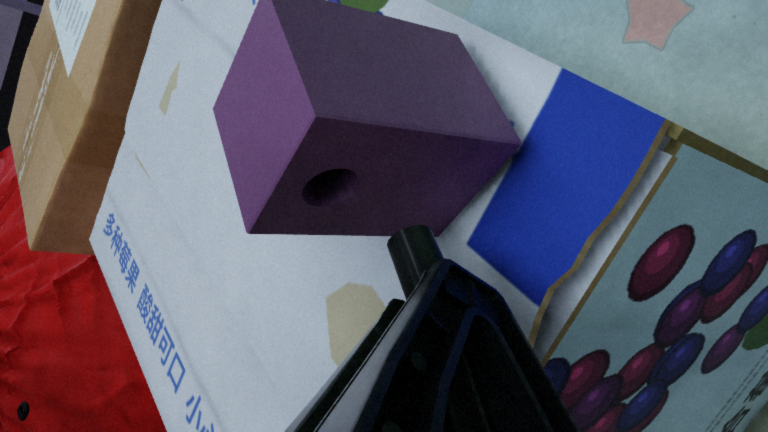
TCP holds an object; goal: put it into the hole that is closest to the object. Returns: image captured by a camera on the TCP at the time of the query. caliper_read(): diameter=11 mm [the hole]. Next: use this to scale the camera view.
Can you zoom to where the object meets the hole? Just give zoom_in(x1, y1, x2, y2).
zoom_in(260, 60, 570, 370)
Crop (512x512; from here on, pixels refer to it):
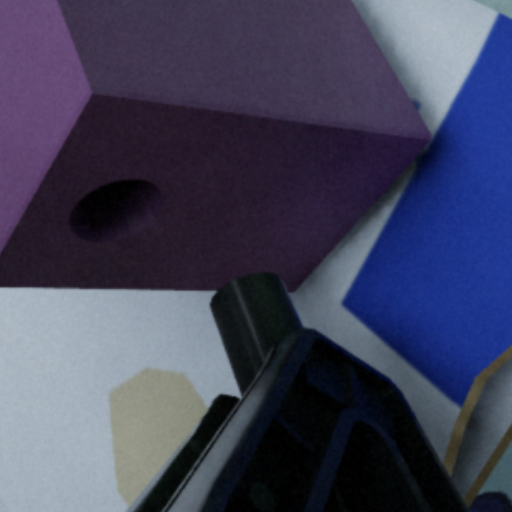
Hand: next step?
Move the object 10.2 mm left and 10.6 mm towards the camera. Then push it straight in.
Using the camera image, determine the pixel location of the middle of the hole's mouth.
(117, 211)
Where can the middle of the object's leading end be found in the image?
(246, 294)
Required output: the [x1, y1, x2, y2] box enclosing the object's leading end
[210, 271, 282, 316]
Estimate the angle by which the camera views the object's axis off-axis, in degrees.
62 deg
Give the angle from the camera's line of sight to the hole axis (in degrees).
55 deg
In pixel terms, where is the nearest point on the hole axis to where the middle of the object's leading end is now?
(144, 285)
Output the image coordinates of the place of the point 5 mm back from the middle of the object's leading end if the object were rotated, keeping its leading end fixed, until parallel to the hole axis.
(261, 330)
